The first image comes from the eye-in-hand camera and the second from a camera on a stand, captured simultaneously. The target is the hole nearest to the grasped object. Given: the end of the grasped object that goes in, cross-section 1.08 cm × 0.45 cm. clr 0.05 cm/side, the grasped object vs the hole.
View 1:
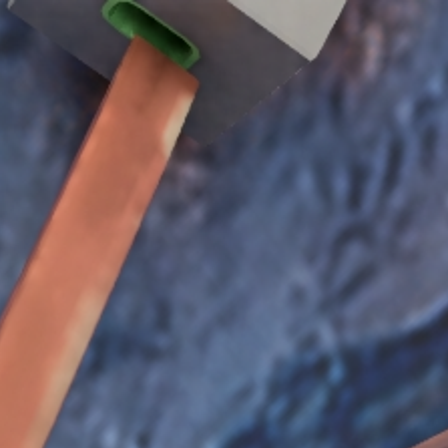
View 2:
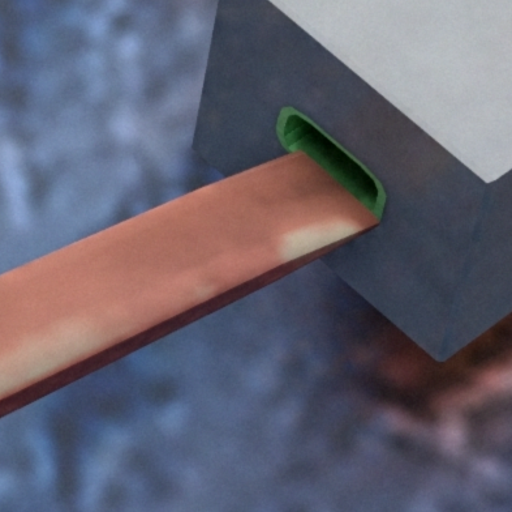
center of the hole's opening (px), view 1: [150, 33]
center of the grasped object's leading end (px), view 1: [166, 59]
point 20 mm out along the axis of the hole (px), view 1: [74, 174]
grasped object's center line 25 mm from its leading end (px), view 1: [95, 212]
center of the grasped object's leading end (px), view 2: [339, 187]
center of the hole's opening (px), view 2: [330, 163]
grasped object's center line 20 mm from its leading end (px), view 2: [190, 256]
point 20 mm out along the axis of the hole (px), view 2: [171, 270]
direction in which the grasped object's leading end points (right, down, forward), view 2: [0.63, -0.31, 0.71]
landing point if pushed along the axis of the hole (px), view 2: [357, 175]
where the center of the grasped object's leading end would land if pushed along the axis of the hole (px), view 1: [175, 42]
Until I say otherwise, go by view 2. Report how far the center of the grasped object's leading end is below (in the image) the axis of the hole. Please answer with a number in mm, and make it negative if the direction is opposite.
2.2
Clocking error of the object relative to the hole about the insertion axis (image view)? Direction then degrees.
CW 2 deg
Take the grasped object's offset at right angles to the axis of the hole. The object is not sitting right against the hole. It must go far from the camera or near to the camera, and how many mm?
Far from the camera, by 2.7 mm.
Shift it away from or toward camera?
Away
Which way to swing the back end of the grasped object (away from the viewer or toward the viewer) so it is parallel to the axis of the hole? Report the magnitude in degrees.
13° away
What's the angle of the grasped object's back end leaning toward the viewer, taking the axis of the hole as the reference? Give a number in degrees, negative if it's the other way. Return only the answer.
13
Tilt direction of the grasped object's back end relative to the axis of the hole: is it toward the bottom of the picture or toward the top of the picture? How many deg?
7° up
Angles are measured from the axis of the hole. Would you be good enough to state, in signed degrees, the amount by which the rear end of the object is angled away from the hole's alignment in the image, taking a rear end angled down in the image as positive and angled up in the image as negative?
-7°
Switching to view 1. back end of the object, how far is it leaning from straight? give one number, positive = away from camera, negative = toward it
-14°
